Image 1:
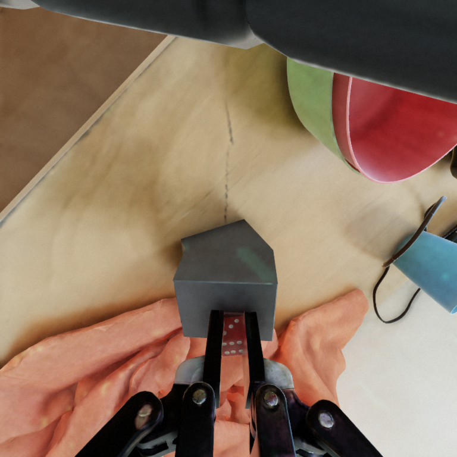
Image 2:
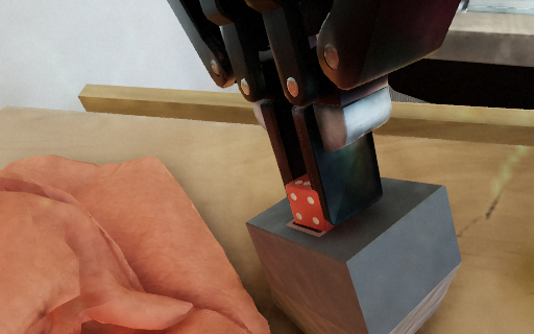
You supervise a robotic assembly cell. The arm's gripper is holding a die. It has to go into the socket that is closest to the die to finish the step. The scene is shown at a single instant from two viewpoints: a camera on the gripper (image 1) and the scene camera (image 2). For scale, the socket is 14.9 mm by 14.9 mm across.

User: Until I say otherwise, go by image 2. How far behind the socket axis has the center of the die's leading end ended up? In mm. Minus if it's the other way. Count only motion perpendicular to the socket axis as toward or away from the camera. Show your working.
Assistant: Image 2: leading end at [324, 216], socket at [321, 217]
Image 1: leading end at [232, 325], socket at [227, 323]
Let g be the gap along the axis, d the offset away from image 2's camera, and s the offset to the right in image 2
s ≈ 1.1 mm
In image 2 it looks -0.3 mm out along the axis: 0.89 g + 0.45 d = -0.3
In image 1 it looks 2.6 mm across the axis (right is positive): -0.88 d + 0.48 s = 2.6
Solving: g = 0.9 mm, d = -2.4 mm
Answer: -2.4

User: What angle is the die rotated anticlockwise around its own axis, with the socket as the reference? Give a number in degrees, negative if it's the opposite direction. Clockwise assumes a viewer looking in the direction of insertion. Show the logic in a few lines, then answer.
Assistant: Across its leading end, its midline runs from [310, 228] to [337, 206]
Matched to the socket, that would run from [308, 227] to [339, 206]
So it's rolled about 7° anticlockwise
Answer: +7
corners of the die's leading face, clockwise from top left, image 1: [217, 318], [243, 315], [246, 332], [222, 334]
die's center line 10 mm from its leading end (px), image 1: [232, 340]
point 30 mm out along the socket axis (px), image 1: [222, 376]
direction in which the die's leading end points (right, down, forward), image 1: [0.00, -0.49, 0.87]
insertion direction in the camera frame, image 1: [0.08, -0.50, 0.86]
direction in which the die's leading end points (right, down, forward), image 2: [0.26, 0.90, 0.35]
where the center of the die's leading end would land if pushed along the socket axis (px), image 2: [325, 219]
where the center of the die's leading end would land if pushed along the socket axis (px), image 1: [232, 323]
